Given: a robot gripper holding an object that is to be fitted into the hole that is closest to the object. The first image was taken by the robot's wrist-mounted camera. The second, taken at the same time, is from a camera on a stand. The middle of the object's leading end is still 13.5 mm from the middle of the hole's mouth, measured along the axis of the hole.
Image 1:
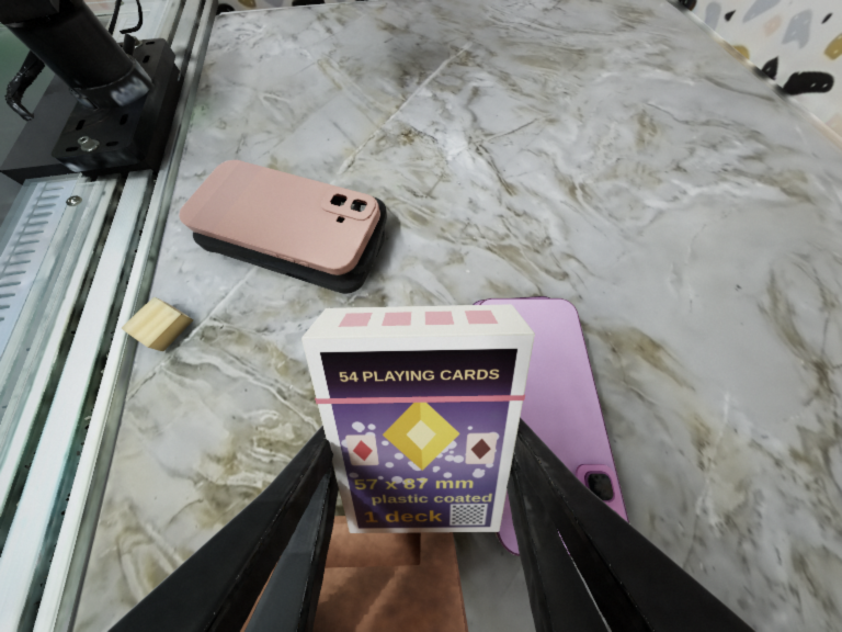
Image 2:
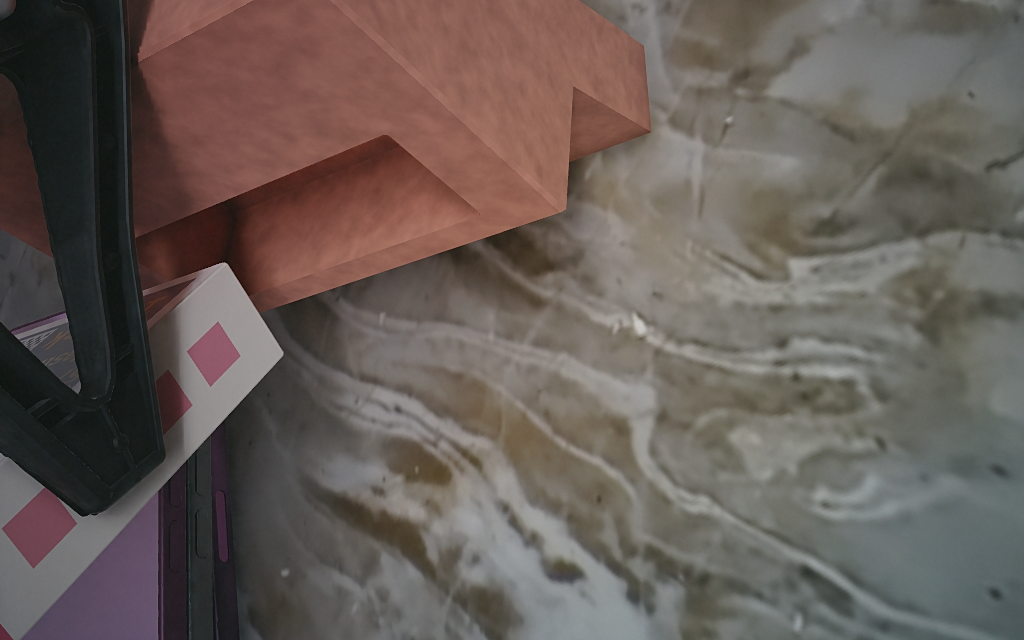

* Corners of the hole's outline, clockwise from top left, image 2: [112, 247], [386, 133], [482, 214], [214, 307]
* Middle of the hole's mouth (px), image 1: [344, 543]
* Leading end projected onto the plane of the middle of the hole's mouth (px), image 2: [158, 281]
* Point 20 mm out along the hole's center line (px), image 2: [269, 332]
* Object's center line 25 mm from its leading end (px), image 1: [422, 469]

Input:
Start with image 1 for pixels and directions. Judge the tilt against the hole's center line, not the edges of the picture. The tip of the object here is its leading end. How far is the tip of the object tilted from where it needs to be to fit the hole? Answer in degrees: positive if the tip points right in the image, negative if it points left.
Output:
+4°

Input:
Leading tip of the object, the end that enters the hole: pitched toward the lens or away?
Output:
Away
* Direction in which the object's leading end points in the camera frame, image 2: [0.36, -0.53, 0.77]
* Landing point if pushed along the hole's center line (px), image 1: [425, 540]
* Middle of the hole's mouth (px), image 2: [289, 231]
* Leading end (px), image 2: [142, 343]
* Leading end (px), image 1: [424, 507]

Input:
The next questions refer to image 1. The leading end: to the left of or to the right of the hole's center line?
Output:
Right

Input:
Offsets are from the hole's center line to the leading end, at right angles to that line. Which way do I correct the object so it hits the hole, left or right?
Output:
left

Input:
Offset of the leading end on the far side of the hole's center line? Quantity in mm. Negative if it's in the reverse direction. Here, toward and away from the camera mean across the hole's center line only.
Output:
-5.4

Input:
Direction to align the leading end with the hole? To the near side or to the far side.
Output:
Far side
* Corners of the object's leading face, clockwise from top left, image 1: [359, 485], [488, 483], [499, 532], [349, 534]

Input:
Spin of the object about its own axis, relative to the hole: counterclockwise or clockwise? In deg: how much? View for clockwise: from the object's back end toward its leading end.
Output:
1 degree clockwise
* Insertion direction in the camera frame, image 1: [0.03, 0.99, -0.10]
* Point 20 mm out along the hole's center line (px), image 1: [343, 493]

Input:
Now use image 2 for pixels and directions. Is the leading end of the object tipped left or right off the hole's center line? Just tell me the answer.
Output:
Right

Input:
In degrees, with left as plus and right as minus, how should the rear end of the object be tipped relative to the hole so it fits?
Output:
-24°
